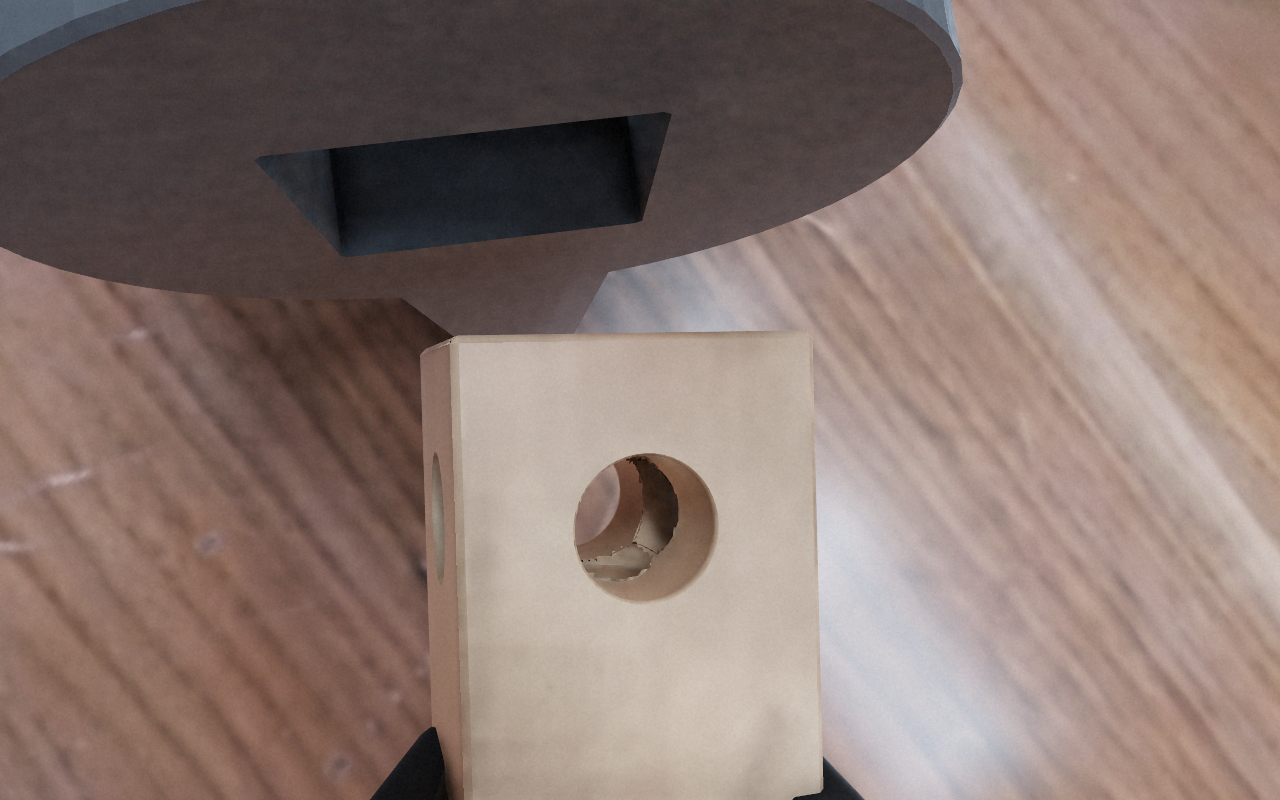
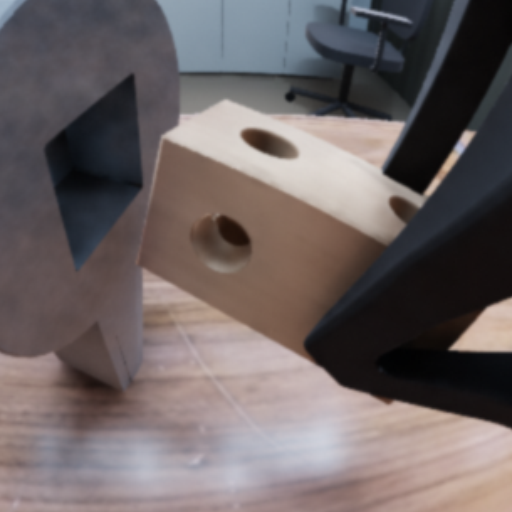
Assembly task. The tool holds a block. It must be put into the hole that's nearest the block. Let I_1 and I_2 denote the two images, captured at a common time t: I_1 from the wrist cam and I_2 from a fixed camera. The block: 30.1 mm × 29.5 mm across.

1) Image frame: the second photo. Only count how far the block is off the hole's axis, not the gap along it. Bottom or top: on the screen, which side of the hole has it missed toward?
top
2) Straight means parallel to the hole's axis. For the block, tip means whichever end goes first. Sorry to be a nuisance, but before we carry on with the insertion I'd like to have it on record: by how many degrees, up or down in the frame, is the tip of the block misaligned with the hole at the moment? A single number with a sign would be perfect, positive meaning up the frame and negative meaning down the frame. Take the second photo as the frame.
+9°
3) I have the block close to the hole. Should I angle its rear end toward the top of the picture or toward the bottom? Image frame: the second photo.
Top
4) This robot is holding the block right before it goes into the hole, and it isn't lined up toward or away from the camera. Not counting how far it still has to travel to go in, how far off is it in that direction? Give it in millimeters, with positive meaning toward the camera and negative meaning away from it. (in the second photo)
-8.7 mm
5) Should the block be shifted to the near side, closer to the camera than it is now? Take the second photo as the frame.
Yes
